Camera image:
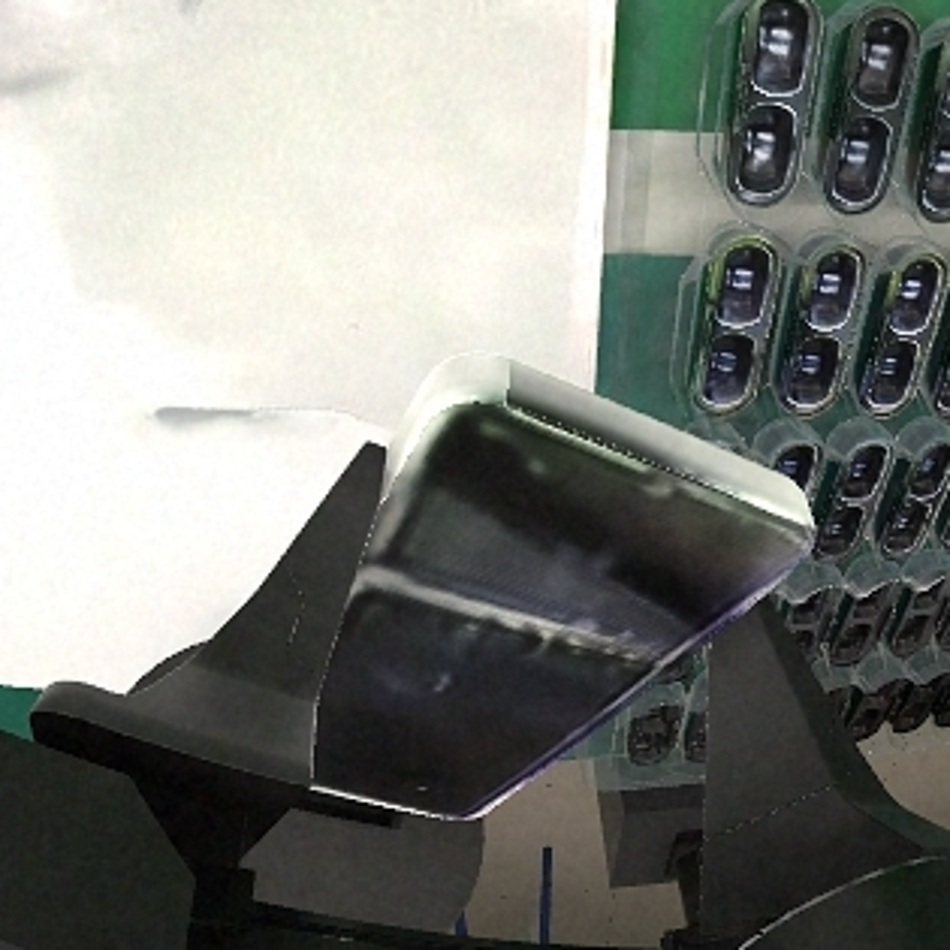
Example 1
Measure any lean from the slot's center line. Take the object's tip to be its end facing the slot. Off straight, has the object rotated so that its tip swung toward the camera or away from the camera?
Away from the camera
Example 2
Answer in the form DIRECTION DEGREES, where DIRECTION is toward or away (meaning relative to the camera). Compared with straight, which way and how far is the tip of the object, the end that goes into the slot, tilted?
away 6
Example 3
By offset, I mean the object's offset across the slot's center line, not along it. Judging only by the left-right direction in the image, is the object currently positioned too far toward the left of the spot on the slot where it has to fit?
No
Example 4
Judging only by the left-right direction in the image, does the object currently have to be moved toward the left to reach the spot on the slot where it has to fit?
Yes
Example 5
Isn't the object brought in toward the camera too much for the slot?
Yes
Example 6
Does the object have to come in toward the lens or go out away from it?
out
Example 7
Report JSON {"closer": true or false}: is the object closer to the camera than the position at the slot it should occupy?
{"closer": true}
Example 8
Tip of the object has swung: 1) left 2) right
1
